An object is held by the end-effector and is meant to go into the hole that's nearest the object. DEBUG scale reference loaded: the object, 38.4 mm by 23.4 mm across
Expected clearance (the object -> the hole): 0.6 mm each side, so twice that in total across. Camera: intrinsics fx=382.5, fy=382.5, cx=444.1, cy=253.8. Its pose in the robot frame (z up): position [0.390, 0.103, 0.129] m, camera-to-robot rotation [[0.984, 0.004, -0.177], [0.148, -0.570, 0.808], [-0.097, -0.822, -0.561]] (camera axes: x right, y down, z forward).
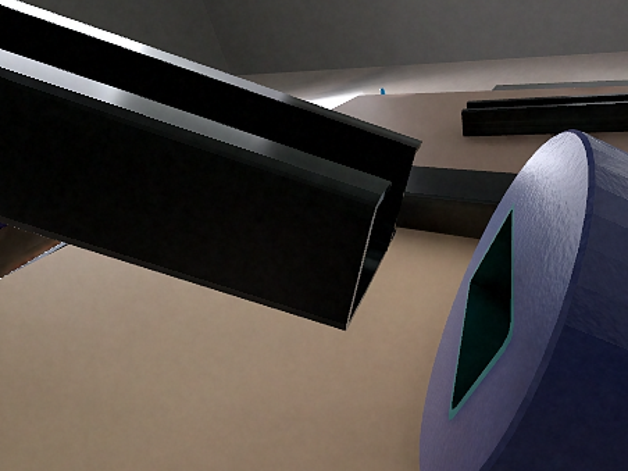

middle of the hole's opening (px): (484, 300)
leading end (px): (389, 223)
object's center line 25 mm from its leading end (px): (256, 179)
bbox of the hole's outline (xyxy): [450, 208, 512, 415]
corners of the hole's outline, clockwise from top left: (512, 208), (510, 334), (450, 415), (470, 281)
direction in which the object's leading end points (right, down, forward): [0.95, 0.31, 0.06]
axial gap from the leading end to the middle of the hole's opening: 0.0237 m
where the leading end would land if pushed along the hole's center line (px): (506, 271)
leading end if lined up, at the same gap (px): (378, 257)
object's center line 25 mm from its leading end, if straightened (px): (257, 169)
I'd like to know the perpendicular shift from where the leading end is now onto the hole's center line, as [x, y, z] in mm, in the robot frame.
[-4.6, 1.9, -9.2]
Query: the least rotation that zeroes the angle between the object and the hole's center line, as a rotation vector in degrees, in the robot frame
[0, 4, 0]
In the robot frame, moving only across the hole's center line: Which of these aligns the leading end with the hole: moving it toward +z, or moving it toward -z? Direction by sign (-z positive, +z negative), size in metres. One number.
0.0092
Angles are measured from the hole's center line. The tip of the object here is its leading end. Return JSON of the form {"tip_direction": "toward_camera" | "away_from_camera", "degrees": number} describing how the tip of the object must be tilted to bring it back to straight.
{"tip_direction": "away_from_camera", "degrees": 2}
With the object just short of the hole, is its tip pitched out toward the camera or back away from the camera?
Out toward the camera
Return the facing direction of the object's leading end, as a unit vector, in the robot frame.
[0.92, 0.01, -0.38]
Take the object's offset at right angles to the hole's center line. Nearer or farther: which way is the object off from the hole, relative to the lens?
Nearer
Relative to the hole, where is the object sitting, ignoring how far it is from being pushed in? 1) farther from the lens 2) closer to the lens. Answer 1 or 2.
2
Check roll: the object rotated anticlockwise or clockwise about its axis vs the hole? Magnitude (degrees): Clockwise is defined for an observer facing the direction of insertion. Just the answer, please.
anticlockwise, 8 deg
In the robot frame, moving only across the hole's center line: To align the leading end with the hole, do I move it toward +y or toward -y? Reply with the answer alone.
+y
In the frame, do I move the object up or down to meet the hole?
down
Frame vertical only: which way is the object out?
Toward the top
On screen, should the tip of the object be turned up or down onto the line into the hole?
down
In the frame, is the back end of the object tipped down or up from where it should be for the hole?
down
